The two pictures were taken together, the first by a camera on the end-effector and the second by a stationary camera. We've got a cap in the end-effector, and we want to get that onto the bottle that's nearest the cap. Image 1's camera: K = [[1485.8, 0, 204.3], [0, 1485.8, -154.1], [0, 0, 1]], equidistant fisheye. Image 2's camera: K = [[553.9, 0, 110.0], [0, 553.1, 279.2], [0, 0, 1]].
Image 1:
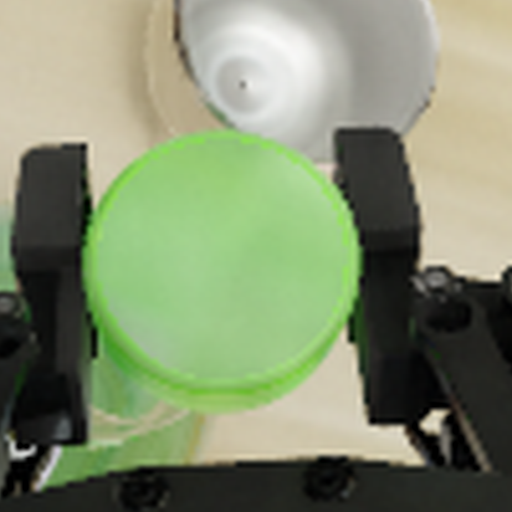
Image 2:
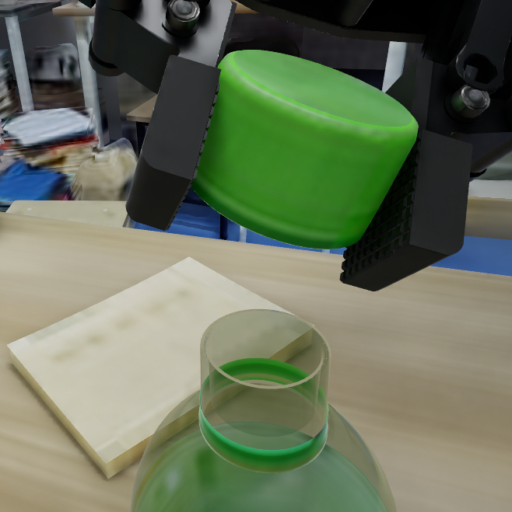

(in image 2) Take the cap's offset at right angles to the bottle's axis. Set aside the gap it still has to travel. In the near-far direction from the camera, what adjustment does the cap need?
Move it farther from the camera.

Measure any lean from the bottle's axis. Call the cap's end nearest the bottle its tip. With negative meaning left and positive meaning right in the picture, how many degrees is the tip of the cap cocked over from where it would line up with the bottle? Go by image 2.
-20.1°

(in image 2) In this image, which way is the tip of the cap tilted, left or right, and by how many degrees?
Left, 20.1 degrees

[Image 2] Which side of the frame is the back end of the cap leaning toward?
Right
